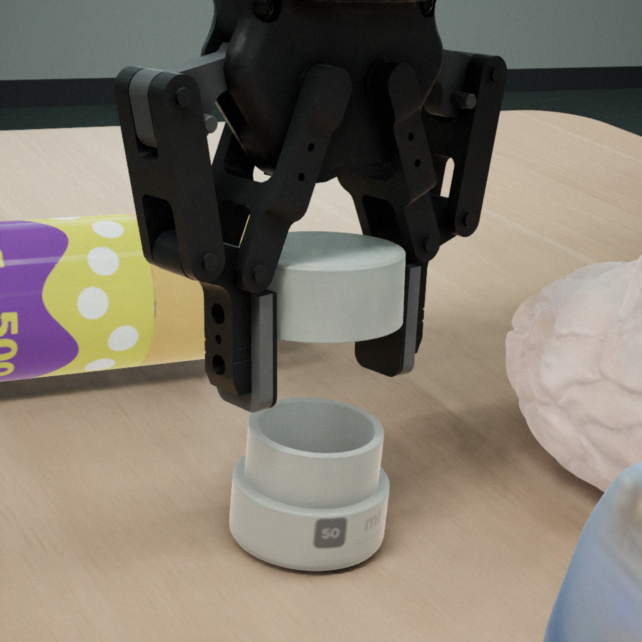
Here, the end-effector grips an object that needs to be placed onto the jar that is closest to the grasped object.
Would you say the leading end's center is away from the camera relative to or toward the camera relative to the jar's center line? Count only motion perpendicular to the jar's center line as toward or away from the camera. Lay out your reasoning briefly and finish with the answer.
Leading end at x=318, y=319, jar at x=316, y=425
Gap along the axis ≈ 35.0 mm
Pushed straight on, it lands at x=309, y=419
Its miss has a component of 5.6 px away from the camera
Scale that way ≈ 1.33 px/mm
Offset = 5.6 / 1.33 = 4.2 mm
Answer: Away
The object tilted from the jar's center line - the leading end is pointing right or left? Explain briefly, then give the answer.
Leading end at x=318, y=319
20 mm back along its center line: x=320, y=257
If it were straight, that would be at x=324, y=259
The difference has a component of 4.3 px left
At about 3.2 px/mm, that's 4.3 / 3.2 = 1.3 mm
Its top leans asin(1.3 / 20) = 4° that way, so its leading end points right
Answer: Right
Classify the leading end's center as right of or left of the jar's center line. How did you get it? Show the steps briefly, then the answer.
Leading end at x=318, y=319, jar at x=316, y=425
Gap along the axis ≈ 35.0 mm
Pushed straight on, it lands at x=309, y=419
Its miss has a component of 7.7 px left
Scale that way ≈ 3.08 px/mm
Offset = 7.7 / 3.08 = 2.5 mm
Answer: Left
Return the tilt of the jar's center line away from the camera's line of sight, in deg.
64 deg
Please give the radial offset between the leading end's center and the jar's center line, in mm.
4.9 mm
